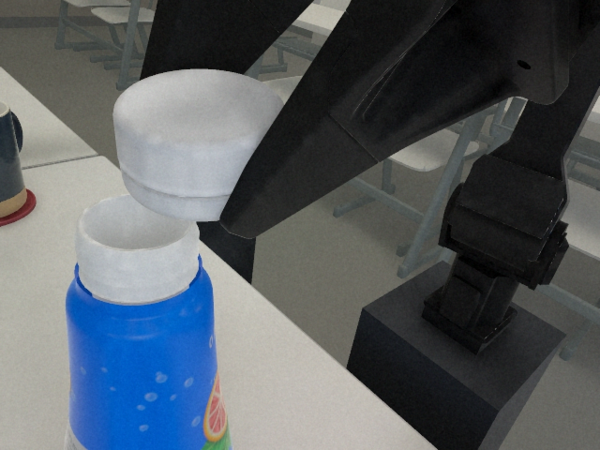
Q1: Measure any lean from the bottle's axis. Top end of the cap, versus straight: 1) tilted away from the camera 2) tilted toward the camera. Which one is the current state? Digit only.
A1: 2
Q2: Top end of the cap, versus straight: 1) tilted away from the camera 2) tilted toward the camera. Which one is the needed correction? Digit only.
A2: 1
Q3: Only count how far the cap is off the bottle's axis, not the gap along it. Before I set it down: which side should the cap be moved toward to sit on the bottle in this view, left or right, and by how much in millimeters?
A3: Left, 18.1 millimeters
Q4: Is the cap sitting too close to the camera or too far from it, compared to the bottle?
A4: Too close
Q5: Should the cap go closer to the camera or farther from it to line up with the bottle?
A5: Farther
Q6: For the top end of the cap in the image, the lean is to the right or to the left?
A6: left
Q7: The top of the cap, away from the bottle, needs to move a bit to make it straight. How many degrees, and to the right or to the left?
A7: 4.9° to the right
